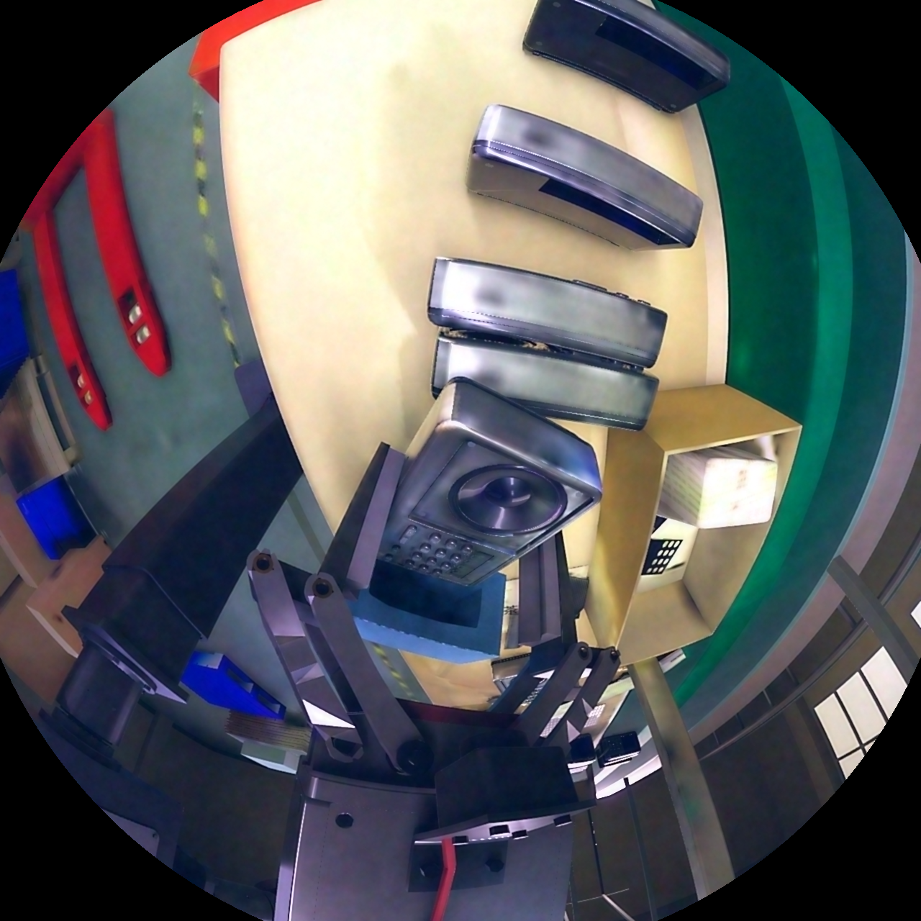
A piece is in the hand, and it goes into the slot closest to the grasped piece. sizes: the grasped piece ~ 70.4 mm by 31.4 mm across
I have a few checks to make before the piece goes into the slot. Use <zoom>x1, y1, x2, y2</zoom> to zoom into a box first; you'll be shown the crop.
<zoom>210, 340, 560, 690</zoom>
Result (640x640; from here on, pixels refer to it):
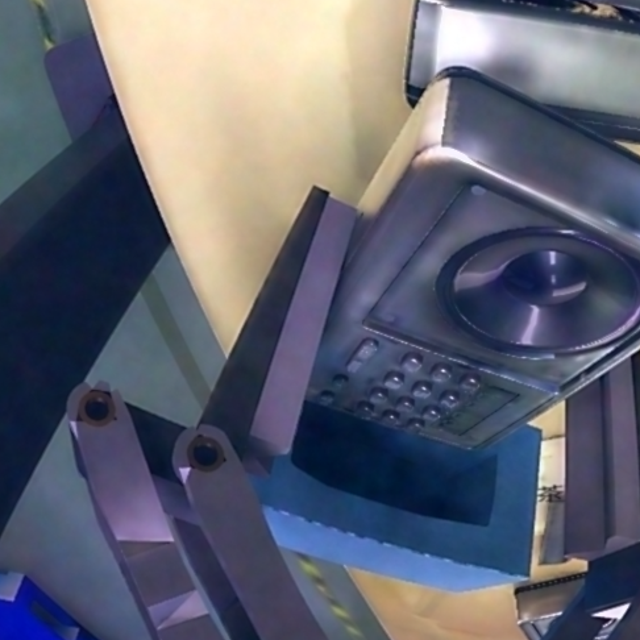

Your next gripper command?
Move the piece 12 mm right and 19 mm down in the image. Then slide it straight in.

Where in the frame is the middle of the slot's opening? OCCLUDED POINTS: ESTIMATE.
x=401, y=460

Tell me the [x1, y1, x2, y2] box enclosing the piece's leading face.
[288, 323, 475, 450]

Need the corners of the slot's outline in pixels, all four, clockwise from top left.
x=311, y=378, x=499, y=446, x=489, y=533, x=285, y=471

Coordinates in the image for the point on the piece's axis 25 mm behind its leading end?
x=417, y=356

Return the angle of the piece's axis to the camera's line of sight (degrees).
31.3

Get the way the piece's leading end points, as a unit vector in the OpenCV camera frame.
[-0.45, 0.58, 0.68]

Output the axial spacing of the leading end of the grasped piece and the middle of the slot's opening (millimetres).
13

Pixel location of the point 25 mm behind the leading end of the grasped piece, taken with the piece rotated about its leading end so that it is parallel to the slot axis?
x=419, y=358

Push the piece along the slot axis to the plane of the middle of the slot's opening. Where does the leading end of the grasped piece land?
x=370, y=402
